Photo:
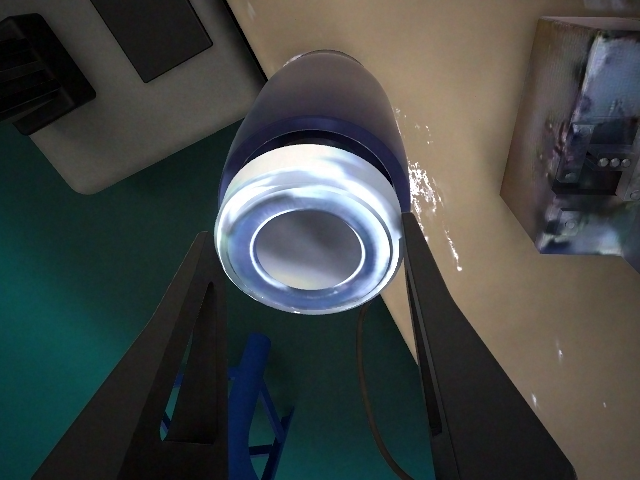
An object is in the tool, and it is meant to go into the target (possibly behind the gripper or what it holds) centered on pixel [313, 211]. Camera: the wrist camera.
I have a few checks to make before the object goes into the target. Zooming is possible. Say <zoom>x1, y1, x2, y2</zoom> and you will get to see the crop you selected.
<zoom>160, 50, 470, 360</zoom>
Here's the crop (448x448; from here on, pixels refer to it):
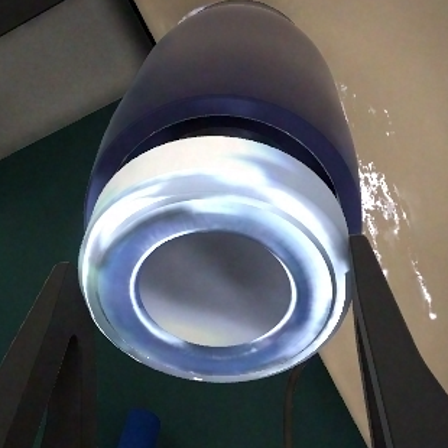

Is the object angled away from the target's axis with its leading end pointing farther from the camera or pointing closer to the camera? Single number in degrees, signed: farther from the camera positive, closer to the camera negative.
-9.6

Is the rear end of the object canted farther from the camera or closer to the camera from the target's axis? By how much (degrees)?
farther, 9.6°

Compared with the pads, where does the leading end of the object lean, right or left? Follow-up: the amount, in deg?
right, 0.1°

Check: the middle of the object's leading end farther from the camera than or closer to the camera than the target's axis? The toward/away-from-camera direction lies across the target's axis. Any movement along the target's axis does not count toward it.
closer

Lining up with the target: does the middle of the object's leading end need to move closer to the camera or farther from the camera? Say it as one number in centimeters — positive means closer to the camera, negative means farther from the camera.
-0.39
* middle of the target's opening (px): (222,233)
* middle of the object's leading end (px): (218,252)
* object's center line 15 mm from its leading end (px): (214,295)
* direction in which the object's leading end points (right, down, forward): [0.04, -0.64, 0.77]
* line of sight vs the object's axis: 37.9°
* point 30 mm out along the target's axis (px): (215,294)

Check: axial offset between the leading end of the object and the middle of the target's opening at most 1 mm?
no
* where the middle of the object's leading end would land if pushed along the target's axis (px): (222,219)
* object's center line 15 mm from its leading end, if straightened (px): (214,285)
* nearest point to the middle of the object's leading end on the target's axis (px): (218,267)
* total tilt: 9.7°
